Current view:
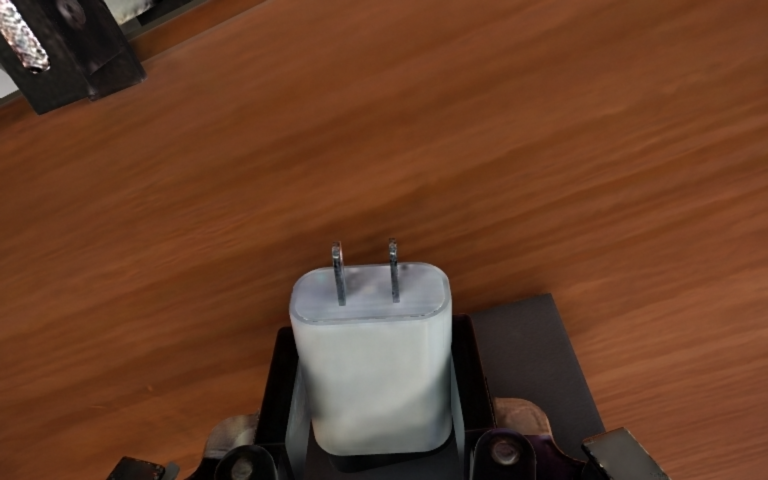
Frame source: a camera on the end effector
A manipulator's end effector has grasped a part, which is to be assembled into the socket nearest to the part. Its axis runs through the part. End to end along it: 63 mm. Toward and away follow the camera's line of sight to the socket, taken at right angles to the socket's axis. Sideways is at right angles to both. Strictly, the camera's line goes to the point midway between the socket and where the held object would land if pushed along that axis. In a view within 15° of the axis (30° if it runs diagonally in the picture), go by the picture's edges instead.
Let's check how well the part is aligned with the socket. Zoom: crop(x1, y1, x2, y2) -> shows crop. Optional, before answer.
crop(170, 130, 520, 480)
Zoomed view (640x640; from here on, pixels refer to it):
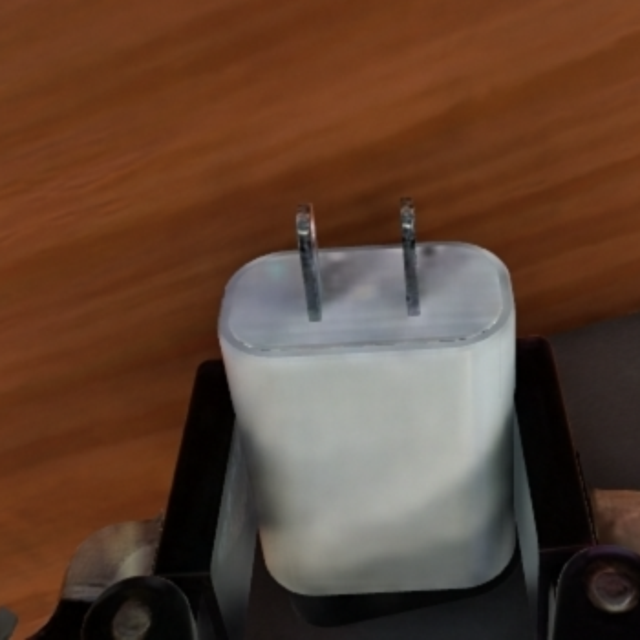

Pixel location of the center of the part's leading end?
[389, 530]

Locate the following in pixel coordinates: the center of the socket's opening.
[404, 546]

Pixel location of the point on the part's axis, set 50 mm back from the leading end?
[363, 278]

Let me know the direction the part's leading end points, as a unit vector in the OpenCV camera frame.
[0.07, 0.83, 0.55]

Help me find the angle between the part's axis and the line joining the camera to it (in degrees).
39°

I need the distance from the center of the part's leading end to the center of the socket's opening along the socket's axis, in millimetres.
7.7 mm

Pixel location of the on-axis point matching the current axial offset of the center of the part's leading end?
[388, 516]

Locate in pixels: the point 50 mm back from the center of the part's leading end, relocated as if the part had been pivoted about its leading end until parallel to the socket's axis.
[265, 295]

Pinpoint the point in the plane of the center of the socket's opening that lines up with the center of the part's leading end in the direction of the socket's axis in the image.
[405, 560]

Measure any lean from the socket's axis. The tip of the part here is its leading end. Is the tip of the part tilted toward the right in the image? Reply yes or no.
no

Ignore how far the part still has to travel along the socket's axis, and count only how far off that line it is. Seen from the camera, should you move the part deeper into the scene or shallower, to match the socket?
Deeper

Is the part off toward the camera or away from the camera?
toward the camera
